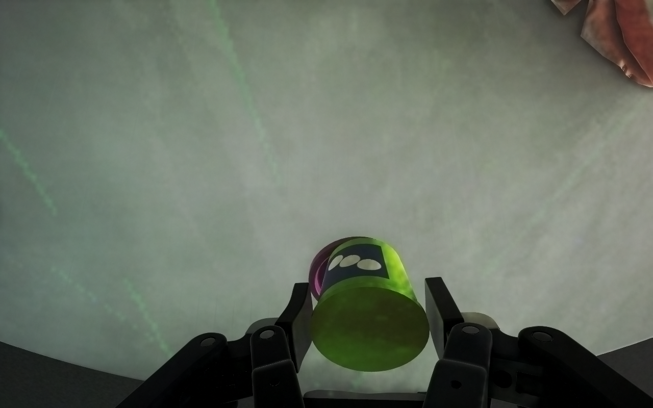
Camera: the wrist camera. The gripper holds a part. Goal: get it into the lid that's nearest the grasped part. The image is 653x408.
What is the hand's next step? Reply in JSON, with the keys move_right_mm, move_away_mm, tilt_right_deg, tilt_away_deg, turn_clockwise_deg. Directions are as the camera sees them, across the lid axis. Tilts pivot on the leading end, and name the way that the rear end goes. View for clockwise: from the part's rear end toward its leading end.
{"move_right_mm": -5.5, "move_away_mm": 10.5, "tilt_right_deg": 5, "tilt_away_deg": 2, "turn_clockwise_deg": 0}
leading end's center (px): [363, 266]
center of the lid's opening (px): [355, 280]
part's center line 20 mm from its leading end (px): [364, 291]
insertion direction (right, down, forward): [0.00, -0.44, 0.90]
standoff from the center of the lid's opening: 2.3 mm
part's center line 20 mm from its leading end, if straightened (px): [367, 292]
